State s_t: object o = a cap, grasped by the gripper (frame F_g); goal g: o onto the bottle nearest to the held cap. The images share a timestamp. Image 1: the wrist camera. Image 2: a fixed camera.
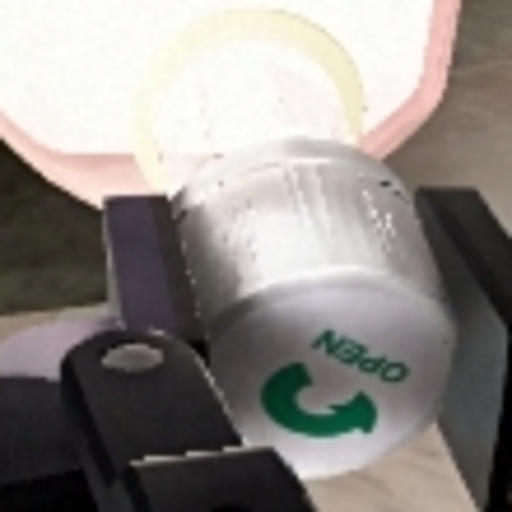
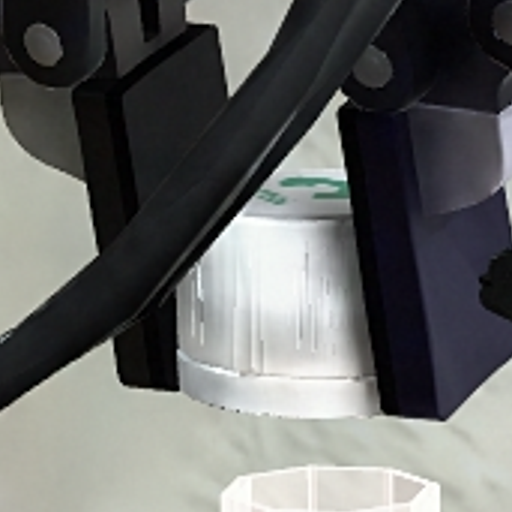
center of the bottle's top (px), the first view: [273, 211]
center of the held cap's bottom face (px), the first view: [282, 247]
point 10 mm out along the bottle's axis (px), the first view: [285, 261]
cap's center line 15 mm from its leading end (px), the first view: [303, 333]
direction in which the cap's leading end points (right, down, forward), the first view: [-0.04, -0.57, 0.82]
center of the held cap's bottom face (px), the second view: [318, 392]
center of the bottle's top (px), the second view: [329, 489]
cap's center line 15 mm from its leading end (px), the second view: [315, 262]
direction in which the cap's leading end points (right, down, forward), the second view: [0.04, 0.97, 0.24]
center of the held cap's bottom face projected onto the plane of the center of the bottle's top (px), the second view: [319, 497]
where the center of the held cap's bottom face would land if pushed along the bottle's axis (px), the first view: [268, 185]
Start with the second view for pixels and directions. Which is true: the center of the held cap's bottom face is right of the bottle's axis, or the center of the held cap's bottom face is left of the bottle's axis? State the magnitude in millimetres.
1.2 mm left
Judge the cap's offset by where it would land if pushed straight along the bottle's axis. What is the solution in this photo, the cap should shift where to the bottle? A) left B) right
B
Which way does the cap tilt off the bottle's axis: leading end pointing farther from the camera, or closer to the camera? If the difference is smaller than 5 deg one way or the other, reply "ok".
ok
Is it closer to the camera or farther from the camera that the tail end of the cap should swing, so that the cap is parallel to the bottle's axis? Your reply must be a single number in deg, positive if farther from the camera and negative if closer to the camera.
0
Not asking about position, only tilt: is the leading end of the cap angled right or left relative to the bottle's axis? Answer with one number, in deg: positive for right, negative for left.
1
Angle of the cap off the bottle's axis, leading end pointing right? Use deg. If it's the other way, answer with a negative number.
1
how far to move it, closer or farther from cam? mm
farther, 3.8 mm
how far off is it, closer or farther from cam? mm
closer, 3.8 mm
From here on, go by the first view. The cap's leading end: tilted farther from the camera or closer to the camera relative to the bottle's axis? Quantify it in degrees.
0 deg
